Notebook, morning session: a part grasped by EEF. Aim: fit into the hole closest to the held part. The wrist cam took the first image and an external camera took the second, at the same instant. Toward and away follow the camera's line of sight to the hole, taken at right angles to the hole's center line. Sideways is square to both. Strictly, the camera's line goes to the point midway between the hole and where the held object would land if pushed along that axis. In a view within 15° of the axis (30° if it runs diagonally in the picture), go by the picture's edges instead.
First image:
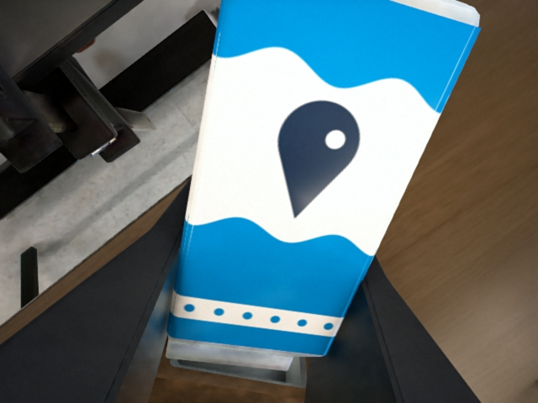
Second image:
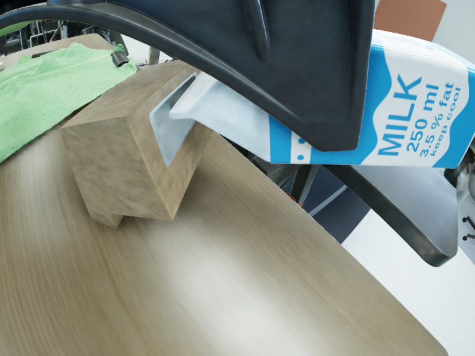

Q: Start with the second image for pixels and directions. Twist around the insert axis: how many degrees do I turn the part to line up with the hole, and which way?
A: 4°, clockwise

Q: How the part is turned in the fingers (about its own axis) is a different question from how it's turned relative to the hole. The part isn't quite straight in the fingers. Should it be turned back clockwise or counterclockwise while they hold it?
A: It should be turned back clockwise, 5 degrees.

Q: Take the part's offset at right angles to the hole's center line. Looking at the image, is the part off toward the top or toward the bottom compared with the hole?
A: It's off toward the top of the image.

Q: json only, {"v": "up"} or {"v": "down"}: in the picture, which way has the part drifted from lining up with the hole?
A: {"v": "up"}
